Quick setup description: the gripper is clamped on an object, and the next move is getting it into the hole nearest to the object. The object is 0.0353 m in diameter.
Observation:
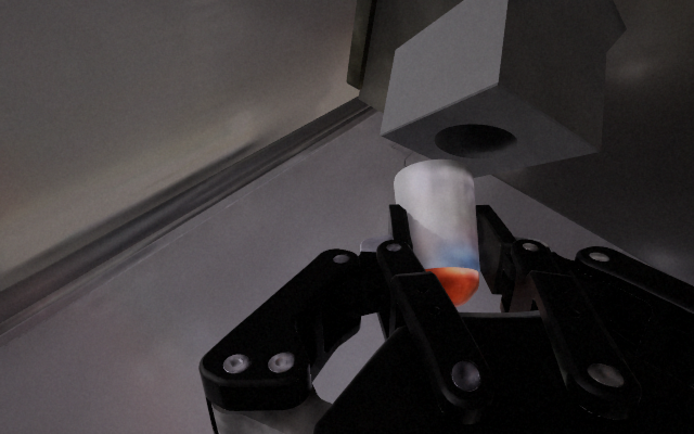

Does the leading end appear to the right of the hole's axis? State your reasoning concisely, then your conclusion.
Leading end at (432, 177), hole at (474, 143)
Gap along the axis ≈ 18.1 mm
Pushed straight in, it lands at (437, 141)
Its miss has a component of 36.7 px to the left
Scale that way ≈ 2.25 px/mm
Offset = 36.7 / 2.25 = 16.3 mm
Answer: no
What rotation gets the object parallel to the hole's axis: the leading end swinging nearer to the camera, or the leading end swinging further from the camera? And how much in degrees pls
nearer, 7°
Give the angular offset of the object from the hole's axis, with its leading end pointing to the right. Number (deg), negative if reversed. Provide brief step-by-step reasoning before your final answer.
Leading end at (432, 177)
30 mm back along its center line: (438, 240)
If it were straight, that would be at (422, 241)
The difference has a component of 15.5 px to the right
At about 2.36 px/mm, that's 15.5 / 2.36 = 6.6 mm
Its rear end leans asin(6.6 / 30) = 13° that way, so its leading end points to the left
Answer: -13
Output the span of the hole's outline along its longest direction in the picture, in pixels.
84 px
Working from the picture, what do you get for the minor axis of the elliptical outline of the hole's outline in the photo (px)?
34 px
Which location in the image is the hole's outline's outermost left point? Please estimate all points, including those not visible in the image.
(434, 139)
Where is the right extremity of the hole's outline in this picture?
(517, 146)
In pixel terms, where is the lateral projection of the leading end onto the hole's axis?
(469, 180)
